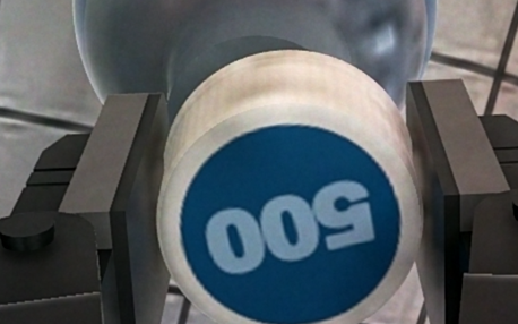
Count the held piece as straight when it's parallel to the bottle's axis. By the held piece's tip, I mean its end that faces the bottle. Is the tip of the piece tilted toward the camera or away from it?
away

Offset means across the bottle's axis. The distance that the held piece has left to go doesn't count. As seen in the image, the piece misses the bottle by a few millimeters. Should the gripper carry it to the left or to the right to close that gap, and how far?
To the left, 3.9 mm
